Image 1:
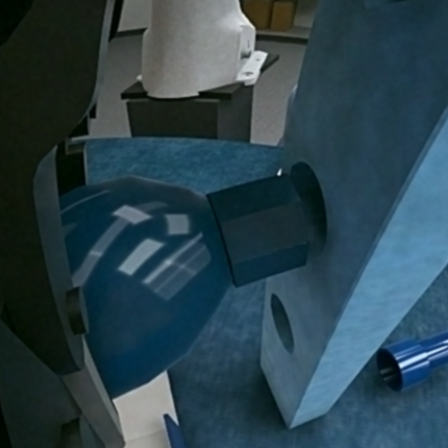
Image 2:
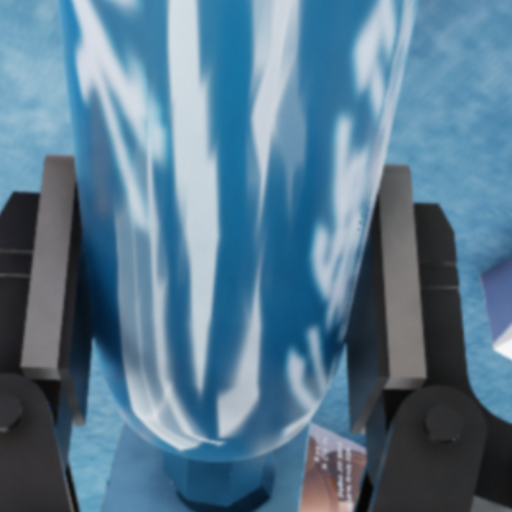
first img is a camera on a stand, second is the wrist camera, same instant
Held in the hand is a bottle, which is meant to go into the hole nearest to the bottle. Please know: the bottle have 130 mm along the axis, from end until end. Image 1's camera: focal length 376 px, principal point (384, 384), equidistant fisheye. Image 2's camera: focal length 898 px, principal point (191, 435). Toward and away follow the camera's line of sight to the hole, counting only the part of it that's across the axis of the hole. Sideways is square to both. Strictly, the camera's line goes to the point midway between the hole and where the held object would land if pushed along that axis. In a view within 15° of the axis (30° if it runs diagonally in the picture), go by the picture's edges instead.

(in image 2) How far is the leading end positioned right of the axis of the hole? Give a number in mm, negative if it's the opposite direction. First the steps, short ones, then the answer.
Leading end at (214, 463), hole at (224, 471)
Gap along the axis ≈ 3.8 mm
Pushed straight in, it lands at (214, 472)
Its miss has a component of 9.5 px left
Scale that way ≈ 4.74 px/mm
Offset = 9.5 / 4.74 = 2.0 mm
Final answer: -2.0
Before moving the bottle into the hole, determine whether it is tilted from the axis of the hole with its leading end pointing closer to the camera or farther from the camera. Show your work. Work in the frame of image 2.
Leading end at (214, 463)
50 mm back along its center line: (224, 290)
If it were straight, that would be at (222, 309)
The difference has a component of 20.0 px farther from the camera
At about 4.83 px/mm, that's 20.0 / 4.83 = 4.1 mm
Its back end leans asin(4.1 / 50) = 5° that way, so its leading end points closer to the camera
Final answer: Closer
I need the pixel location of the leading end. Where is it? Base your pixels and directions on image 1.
(291, 218)
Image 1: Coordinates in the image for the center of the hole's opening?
(304, 210)
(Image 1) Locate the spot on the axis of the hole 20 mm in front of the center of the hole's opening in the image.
(216, 231)
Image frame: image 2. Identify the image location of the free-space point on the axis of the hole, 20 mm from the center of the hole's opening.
(227, 421)
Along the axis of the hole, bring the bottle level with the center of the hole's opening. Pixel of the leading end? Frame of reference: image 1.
(308, 215)
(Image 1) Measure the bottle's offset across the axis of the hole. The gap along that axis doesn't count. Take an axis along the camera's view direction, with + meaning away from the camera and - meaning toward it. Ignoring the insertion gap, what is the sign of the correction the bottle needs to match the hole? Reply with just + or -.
+
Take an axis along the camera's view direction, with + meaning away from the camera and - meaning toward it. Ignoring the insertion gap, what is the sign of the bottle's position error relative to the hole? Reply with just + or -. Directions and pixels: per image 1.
-
